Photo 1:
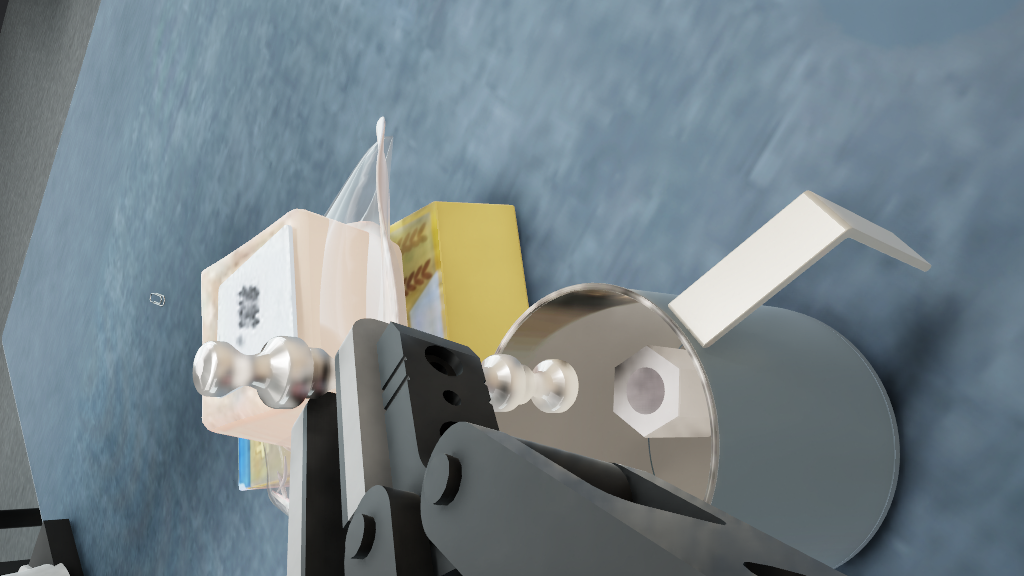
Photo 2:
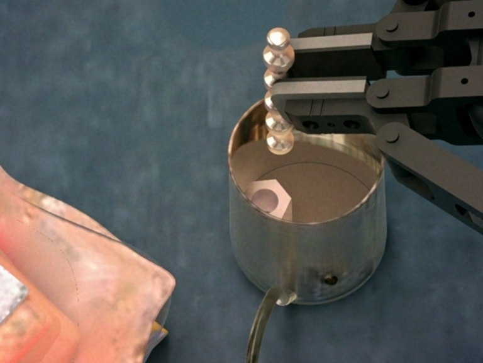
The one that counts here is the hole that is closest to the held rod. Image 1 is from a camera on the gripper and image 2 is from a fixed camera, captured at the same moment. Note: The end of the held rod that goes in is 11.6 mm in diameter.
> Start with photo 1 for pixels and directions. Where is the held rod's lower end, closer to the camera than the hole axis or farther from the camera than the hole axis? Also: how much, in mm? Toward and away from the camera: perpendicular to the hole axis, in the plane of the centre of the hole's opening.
9.3 mm closer
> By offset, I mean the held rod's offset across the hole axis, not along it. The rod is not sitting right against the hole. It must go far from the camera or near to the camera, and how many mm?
Far from the camera, by 9.3 mm.
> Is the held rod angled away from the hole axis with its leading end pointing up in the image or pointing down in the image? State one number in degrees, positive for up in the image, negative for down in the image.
0
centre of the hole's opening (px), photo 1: [645, 390]
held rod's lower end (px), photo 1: [560, 386]
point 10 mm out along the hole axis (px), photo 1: [622, 389]
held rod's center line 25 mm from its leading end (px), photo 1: [475, 381]
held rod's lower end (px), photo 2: [280, 143]
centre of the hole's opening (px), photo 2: [264, 201]
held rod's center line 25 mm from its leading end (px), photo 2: [279, 113]
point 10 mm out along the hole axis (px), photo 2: [264, 191]
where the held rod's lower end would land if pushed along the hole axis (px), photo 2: [281, 190]
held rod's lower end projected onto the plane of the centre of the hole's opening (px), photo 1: [674, 393]
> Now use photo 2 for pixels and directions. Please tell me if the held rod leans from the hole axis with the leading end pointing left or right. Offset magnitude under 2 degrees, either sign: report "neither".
neither
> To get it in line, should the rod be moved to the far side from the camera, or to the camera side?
To the camera side, 4.9 mm.
